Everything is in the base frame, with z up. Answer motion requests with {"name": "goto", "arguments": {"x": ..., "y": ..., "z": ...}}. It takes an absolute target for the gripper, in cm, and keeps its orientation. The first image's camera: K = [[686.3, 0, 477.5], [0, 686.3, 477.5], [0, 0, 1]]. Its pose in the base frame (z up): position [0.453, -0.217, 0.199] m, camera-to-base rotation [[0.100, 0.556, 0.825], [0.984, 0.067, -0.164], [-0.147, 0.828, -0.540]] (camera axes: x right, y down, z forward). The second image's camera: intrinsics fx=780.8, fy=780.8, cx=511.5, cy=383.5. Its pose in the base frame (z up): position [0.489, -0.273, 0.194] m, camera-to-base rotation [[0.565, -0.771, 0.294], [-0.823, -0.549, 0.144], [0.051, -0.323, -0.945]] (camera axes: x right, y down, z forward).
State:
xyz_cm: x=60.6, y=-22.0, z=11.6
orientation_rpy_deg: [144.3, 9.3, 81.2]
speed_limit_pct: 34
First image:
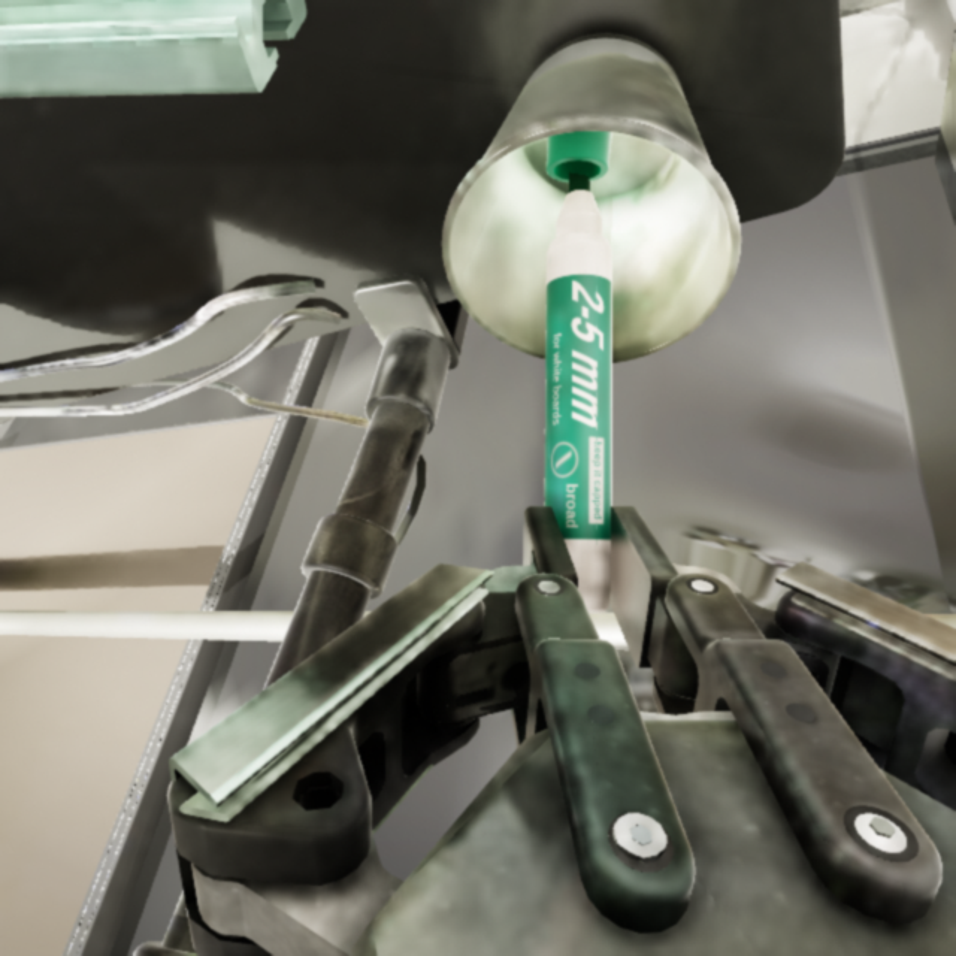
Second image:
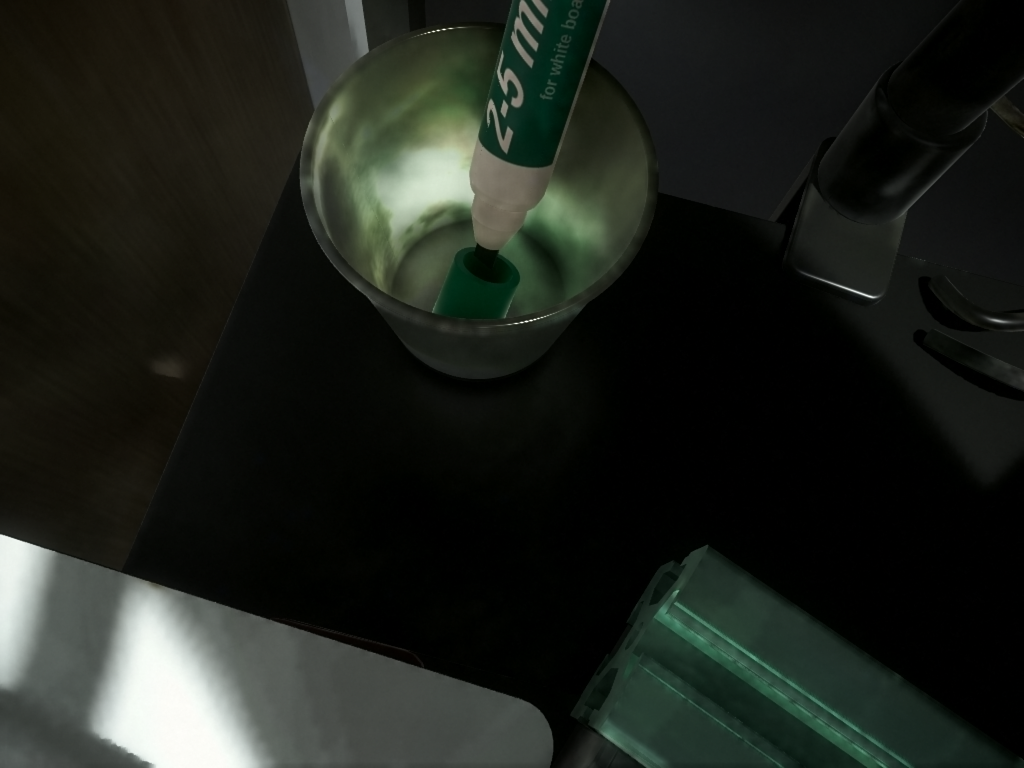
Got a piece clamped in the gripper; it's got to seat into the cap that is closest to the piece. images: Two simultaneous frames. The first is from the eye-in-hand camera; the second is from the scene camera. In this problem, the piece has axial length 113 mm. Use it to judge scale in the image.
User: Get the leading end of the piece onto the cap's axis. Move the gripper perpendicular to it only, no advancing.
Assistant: {"name": "goto", "arguments": {"x": 60.8, "y": -22.0, "z": 11.5}}

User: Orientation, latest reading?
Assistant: [144.3, 9.3, 81.2]
